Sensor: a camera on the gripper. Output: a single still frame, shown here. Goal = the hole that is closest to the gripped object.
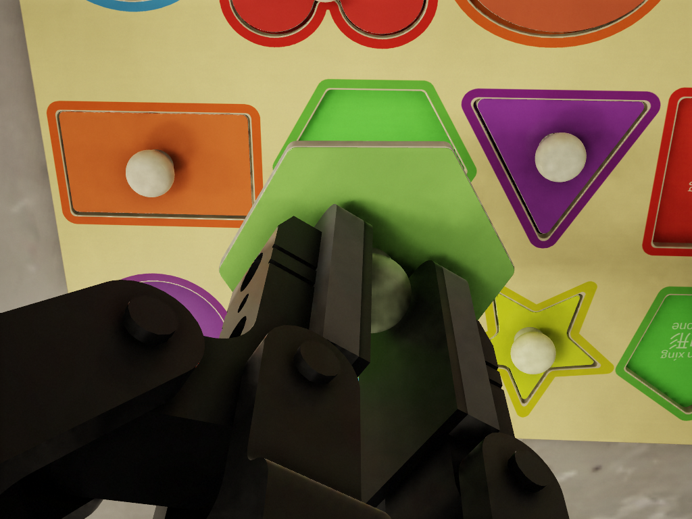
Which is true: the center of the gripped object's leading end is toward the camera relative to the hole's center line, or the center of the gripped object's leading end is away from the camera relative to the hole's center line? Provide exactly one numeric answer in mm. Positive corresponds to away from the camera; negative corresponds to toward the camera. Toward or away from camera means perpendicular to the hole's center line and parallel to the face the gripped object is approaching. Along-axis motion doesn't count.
-12.8
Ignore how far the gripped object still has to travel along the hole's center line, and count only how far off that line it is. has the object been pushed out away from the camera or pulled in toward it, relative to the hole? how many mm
pulled in toward the camera, 12.8 mm
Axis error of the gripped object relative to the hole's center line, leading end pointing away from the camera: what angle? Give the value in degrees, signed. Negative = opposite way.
-1
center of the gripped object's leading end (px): (366, 262)
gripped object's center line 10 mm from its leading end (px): (369, 291)
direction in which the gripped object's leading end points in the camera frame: [-0.03, -0.45, 0.89]
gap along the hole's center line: 88.0 mm
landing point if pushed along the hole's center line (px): (374, 125)
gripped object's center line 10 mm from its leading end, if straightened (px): (365, 289)
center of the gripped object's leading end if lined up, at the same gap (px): (366, 327)
